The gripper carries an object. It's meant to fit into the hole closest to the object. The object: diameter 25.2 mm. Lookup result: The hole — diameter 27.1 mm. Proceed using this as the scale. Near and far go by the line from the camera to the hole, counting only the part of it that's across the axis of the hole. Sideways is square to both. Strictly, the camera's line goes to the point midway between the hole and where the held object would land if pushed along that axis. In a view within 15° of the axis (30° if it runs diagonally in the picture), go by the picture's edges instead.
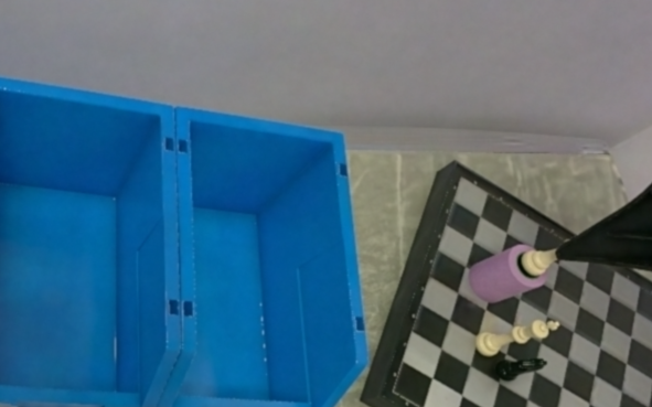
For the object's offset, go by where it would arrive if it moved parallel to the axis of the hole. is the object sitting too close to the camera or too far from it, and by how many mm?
too far from the camera, 2.4 mm

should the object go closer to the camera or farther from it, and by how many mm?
closer to the camera, 2.4 mm
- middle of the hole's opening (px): [528, 265]
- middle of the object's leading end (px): [531, 264]
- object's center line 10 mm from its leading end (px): [543, 259]
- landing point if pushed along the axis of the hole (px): [530, 264]
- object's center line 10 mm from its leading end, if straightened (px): [542, 259]
